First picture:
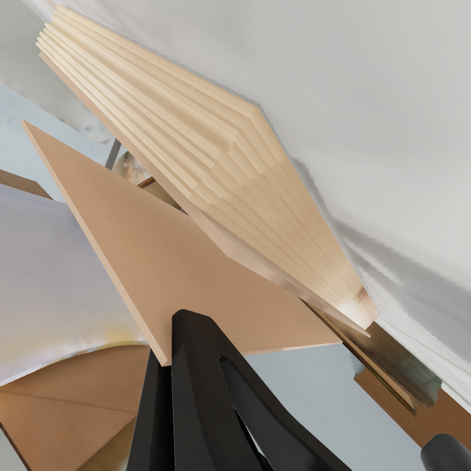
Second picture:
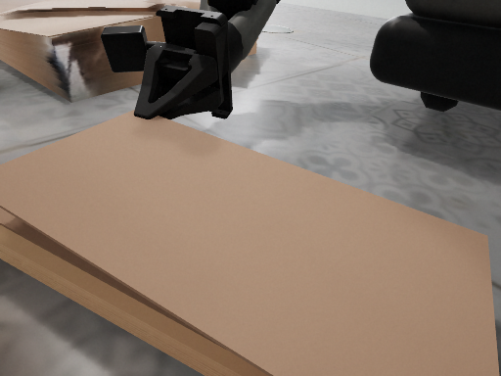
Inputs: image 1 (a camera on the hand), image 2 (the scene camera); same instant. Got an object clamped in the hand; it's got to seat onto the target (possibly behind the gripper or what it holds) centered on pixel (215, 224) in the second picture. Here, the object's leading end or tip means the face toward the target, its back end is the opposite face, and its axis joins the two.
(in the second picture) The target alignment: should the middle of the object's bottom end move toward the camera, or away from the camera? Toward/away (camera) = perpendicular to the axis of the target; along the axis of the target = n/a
away
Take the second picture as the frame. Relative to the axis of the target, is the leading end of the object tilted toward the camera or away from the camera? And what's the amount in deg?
away, 1°
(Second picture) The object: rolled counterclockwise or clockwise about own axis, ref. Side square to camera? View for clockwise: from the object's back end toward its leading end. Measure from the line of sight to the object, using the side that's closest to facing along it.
clockwise
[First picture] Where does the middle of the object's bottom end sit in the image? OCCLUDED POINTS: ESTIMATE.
[240, 270]
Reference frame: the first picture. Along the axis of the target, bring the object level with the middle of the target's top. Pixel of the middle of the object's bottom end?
[262, 245]
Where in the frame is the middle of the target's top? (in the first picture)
[264, 248]
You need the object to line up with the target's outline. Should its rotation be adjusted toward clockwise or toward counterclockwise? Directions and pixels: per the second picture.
It should be adjusted toward counterclockwise.
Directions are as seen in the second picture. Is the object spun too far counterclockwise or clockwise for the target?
Clockwise
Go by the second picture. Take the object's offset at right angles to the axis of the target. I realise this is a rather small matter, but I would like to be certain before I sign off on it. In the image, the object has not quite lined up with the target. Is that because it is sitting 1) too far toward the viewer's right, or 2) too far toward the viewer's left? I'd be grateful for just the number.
1
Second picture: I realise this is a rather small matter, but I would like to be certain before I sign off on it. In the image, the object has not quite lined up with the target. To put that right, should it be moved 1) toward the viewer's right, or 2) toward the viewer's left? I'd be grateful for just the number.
2
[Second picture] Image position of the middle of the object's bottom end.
[228, 211]
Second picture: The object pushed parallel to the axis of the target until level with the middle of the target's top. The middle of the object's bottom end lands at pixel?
[226, 242]
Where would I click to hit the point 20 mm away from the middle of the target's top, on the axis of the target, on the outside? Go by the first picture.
[243, 271]
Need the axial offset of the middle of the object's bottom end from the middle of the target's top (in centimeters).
2.34 cm
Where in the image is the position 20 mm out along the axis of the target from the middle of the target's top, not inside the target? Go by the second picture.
[216, 199]
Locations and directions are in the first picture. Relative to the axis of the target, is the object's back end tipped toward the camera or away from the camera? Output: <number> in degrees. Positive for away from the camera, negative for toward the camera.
1
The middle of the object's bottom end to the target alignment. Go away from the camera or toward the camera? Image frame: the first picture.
toward
